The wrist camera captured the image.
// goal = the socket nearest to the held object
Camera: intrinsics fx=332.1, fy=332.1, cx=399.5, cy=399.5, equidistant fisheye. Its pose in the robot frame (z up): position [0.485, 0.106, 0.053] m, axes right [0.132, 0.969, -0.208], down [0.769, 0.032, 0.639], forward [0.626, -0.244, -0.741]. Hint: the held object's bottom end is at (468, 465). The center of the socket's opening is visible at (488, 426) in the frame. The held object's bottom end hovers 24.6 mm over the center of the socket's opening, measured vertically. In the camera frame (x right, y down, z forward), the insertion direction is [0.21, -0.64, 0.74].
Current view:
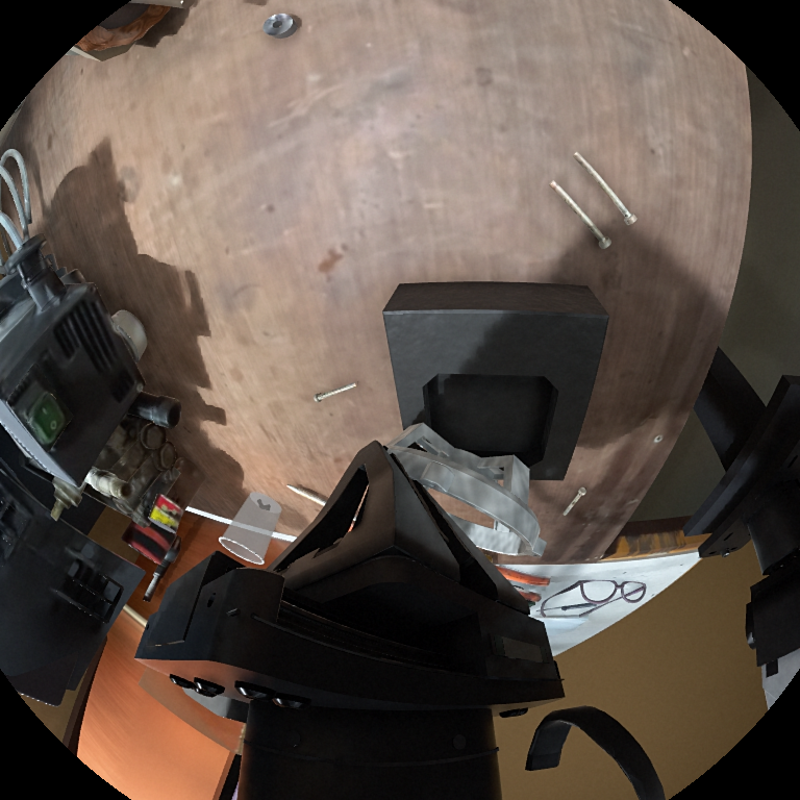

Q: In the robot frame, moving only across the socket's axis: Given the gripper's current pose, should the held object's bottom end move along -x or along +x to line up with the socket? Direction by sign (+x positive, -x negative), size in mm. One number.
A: -3
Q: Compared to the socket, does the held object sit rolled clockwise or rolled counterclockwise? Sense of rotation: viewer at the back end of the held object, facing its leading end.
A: clockwise
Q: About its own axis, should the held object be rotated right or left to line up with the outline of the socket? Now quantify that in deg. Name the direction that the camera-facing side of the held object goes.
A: left, 2 degrees
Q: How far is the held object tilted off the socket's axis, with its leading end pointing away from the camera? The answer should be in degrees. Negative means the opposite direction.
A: -16
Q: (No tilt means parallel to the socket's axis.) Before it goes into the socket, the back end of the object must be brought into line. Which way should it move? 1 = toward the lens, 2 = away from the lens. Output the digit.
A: 1
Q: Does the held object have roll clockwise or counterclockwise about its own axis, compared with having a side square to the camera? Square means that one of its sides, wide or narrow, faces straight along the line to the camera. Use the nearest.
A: counterclockwise
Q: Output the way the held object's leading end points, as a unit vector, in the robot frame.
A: [-0.26, 0.33, -0.91]
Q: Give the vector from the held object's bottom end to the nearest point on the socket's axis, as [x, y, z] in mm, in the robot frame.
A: [-3.3, 9.3, 0.0]
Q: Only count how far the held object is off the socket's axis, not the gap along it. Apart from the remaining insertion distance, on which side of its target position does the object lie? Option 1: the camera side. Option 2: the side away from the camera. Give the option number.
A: 2
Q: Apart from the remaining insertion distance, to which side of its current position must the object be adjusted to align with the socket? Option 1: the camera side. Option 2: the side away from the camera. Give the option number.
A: 1
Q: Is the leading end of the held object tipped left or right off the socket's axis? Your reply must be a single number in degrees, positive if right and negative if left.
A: +19
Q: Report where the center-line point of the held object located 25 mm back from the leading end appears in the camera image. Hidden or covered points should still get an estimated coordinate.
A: (446, 510)
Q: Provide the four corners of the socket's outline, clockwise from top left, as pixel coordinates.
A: (420, 373), (561, 377), (540, 468), (430, 463)
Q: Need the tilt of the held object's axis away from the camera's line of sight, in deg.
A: 69 degrees
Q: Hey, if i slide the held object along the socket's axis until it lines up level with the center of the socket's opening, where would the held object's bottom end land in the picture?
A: (471, 430)
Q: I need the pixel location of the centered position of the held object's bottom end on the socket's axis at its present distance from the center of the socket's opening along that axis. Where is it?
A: (487, 462)
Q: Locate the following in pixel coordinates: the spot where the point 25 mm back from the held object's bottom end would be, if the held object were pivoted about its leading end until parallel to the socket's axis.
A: (464, 508)
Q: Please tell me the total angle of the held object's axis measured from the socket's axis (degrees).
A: 25 degrees
